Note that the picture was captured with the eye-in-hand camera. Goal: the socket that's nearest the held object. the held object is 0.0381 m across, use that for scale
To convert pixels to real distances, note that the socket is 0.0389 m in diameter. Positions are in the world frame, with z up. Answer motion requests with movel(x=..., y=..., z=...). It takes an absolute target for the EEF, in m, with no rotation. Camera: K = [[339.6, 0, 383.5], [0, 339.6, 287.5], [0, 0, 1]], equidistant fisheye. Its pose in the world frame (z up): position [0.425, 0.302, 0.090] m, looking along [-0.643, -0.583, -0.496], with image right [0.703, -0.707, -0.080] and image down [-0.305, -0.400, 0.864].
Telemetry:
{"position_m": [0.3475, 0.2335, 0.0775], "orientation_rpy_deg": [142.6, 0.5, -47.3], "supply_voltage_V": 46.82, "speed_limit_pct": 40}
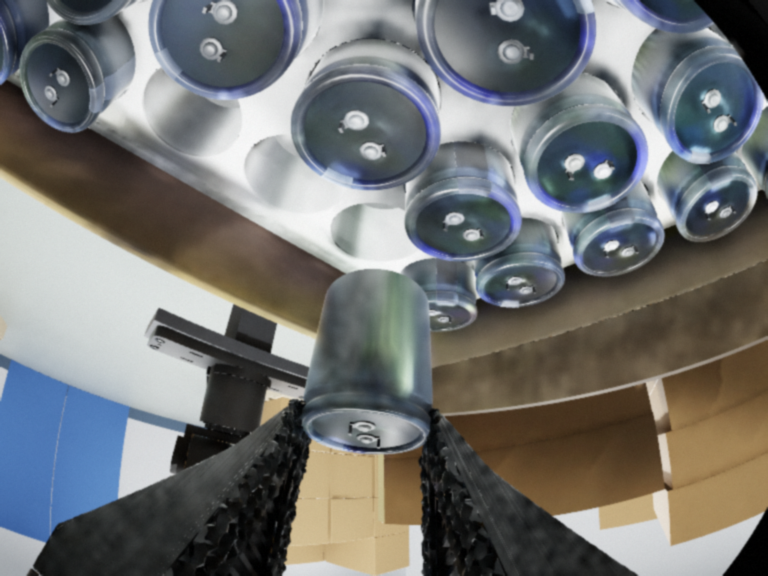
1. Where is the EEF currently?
[0.3475, 0.2335, 0.0775]
